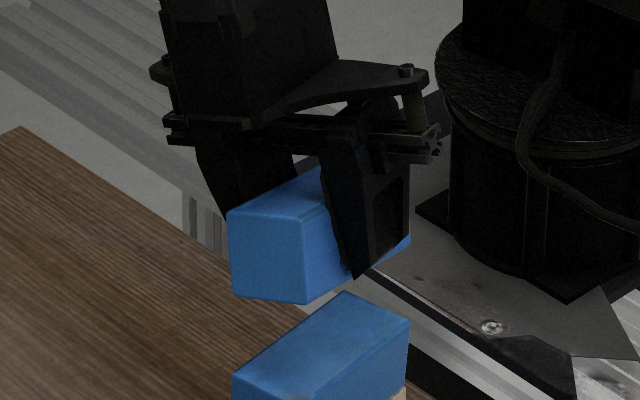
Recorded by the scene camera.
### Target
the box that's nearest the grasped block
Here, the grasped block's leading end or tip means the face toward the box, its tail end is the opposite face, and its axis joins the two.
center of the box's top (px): [322, 345]
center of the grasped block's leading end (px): [323, 271]
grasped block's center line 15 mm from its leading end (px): [318, 227]
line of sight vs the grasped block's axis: 71 deg
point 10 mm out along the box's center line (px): [323, 322]
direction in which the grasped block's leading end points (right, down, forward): [0.11, 0.95, 0.29]
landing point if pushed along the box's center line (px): [321, 346]

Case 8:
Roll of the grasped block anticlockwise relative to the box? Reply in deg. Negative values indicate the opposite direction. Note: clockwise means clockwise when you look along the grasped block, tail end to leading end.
5

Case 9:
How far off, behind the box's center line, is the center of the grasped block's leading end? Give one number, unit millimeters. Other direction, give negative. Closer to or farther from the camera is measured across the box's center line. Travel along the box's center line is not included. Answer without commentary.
-0.2

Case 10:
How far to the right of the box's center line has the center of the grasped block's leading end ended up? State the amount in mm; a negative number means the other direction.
-0.3

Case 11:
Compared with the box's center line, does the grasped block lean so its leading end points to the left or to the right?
right

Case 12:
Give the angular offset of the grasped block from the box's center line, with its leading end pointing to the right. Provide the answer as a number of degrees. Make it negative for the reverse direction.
7

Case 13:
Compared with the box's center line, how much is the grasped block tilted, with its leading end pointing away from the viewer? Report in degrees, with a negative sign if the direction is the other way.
-19

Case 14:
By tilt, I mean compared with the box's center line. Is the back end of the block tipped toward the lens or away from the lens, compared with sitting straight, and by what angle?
Away from the lens, 19°
